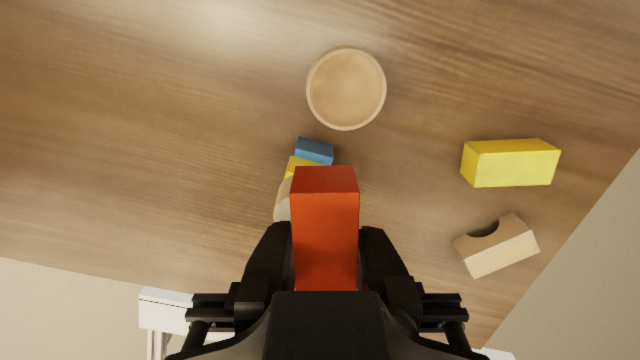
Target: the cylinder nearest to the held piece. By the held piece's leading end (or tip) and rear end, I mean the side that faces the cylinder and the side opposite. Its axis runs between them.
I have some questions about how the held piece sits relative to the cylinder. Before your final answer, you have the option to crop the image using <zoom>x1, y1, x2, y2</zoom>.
<zoom>230, 110, 410, 290</zoom>
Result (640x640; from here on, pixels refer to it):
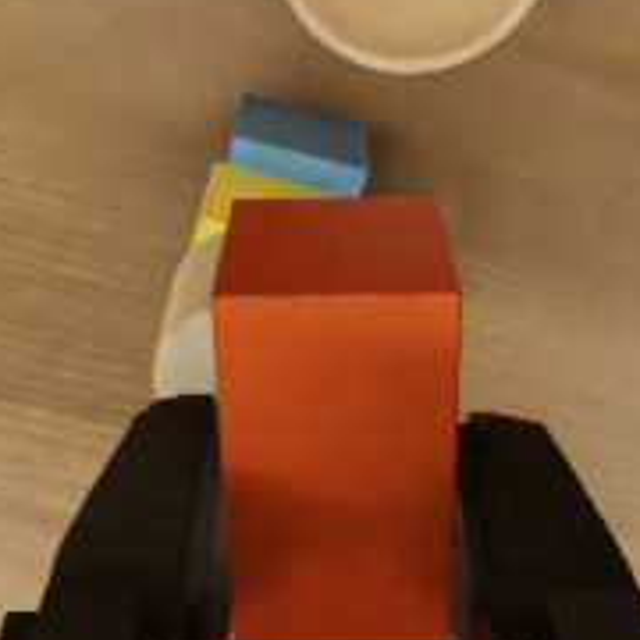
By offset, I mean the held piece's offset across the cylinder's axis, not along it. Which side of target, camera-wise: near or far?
Near.
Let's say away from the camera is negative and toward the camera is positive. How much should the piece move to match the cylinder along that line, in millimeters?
-12 mm
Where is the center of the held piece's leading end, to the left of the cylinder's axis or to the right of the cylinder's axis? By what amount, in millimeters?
right, 16 mm
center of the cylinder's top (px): (239, 382)
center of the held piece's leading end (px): (338, 383)
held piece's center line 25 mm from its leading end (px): (340, 488)
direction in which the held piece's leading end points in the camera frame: [0.00, -0.42, 0.91]
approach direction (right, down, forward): [0.01, -0.45, 0.89]
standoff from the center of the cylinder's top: 17 mm
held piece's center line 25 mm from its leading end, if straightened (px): (339, 492)
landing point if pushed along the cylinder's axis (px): (337, 327)
